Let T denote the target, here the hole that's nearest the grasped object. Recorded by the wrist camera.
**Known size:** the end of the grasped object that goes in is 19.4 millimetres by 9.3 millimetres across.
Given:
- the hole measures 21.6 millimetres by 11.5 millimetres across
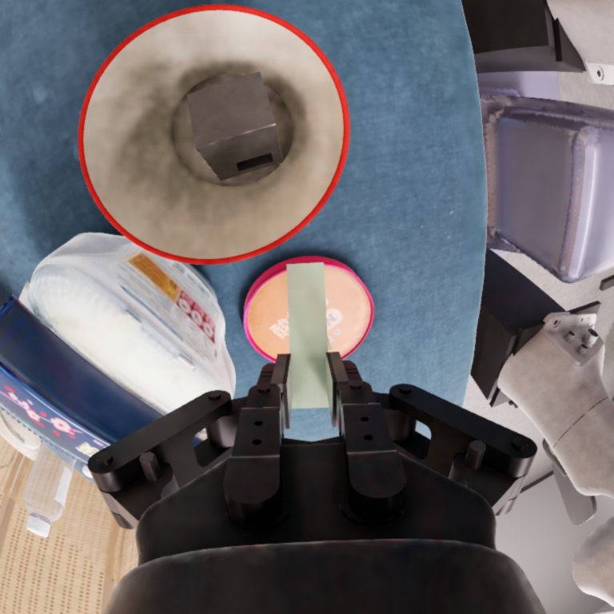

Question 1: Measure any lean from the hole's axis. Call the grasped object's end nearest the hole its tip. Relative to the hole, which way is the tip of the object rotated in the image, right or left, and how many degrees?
Right, 13 degrees
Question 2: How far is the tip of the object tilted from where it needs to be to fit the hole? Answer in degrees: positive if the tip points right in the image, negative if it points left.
+13°
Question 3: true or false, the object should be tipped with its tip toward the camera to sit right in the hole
true
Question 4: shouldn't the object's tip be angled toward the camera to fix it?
yes
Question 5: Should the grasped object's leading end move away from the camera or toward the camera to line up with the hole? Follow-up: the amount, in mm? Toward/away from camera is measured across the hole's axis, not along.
0.7 mm away
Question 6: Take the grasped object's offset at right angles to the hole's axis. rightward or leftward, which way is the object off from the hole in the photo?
rightward
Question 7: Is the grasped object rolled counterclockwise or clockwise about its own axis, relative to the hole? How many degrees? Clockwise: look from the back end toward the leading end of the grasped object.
0 deg
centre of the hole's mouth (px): x=254, y=162
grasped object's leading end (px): x=305, y=264
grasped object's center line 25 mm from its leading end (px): x=307, y=311
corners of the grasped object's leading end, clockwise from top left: x=286, y=264, x=323, y=262, x=323, y=265, x=288, y=267
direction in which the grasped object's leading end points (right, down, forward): [-0.04, -1.00, 0.09]
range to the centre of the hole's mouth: 18.7 cm
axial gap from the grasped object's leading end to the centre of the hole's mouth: 66.2 mm
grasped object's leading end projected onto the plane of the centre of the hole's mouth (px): x=274, y=156
